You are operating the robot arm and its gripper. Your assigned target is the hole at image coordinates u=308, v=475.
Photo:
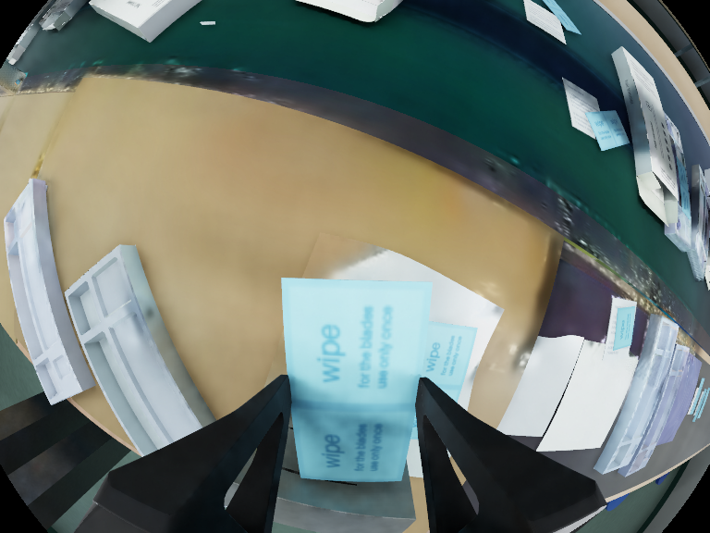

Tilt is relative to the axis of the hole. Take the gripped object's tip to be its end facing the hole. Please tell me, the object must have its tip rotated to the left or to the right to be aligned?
To the left.
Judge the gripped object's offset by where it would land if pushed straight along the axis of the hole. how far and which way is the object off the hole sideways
21 mm right
